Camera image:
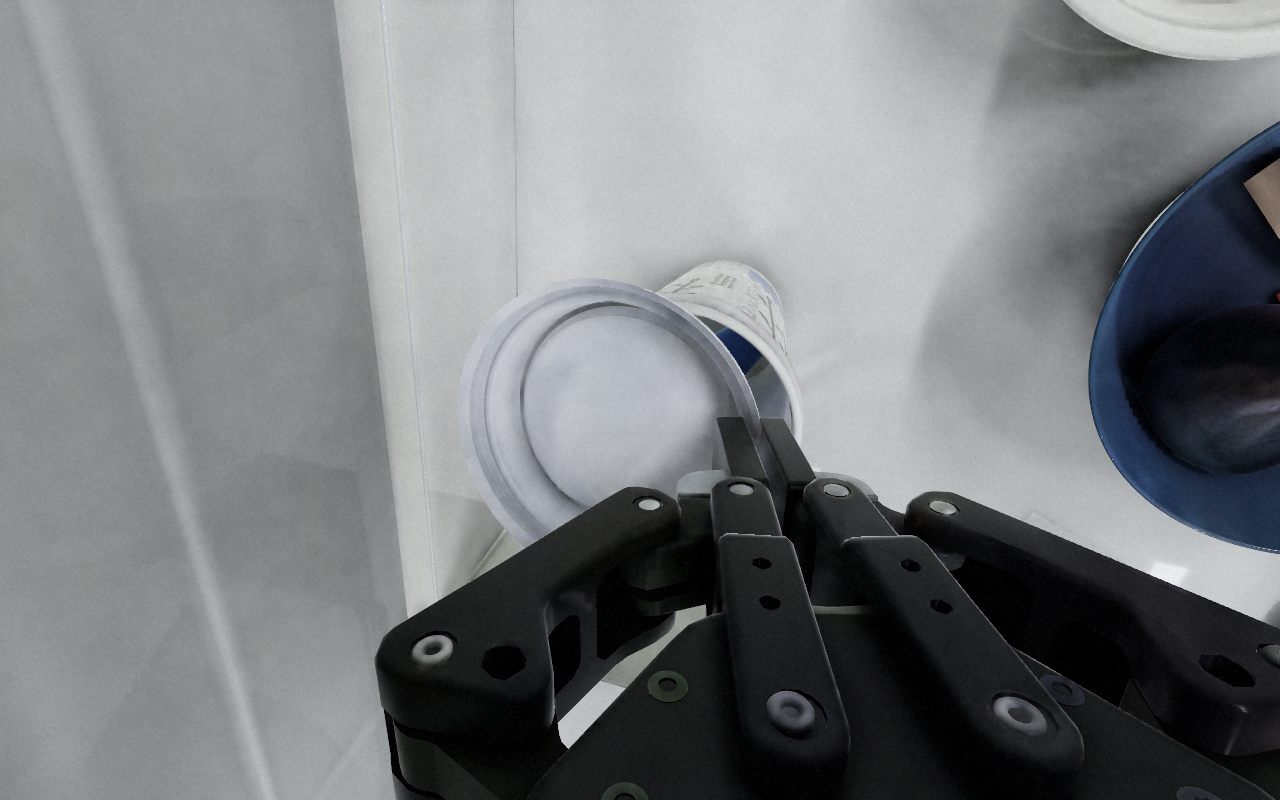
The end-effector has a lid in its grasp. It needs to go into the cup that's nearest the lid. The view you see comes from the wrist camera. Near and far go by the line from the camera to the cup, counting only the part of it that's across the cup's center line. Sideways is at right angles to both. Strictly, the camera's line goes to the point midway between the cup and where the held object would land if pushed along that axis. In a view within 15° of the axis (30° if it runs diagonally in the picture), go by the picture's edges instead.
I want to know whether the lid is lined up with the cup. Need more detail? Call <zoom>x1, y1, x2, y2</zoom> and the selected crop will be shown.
<zoom>440, 160, 950, 670</zoom>
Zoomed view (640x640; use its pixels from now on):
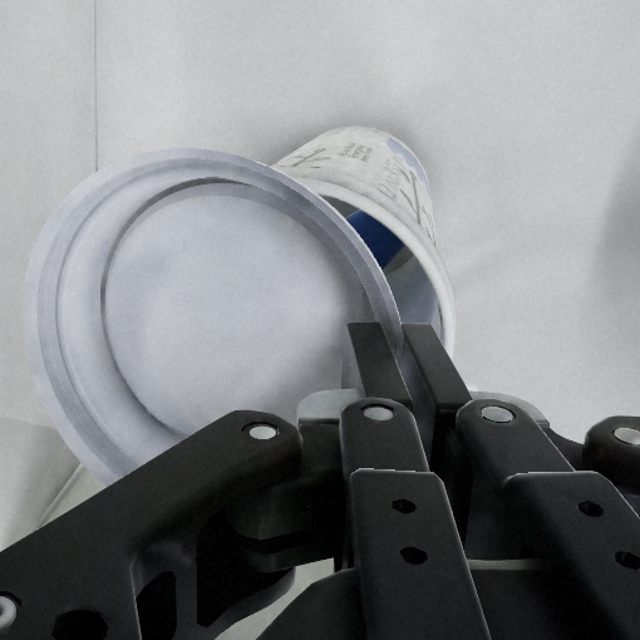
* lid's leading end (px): [232, 327]
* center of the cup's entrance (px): [294, 328]
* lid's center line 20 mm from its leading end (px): [199, 357]
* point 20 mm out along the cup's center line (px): [278, 362]
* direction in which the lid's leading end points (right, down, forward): [0.34, -0.30, 0.89]
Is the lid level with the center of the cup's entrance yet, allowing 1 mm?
no
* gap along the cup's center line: 36.7 mm
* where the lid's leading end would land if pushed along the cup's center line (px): [269, 268]
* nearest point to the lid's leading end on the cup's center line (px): [262, 394]
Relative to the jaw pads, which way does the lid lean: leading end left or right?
right
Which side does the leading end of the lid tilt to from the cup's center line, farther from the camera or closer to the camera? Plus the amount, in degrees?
farther, 4°
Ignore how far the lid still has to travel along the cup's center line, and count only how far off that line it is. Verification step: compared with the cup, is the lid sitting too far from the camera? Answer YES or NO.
NO
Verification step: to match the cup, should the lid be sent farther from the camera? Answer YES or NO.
YES
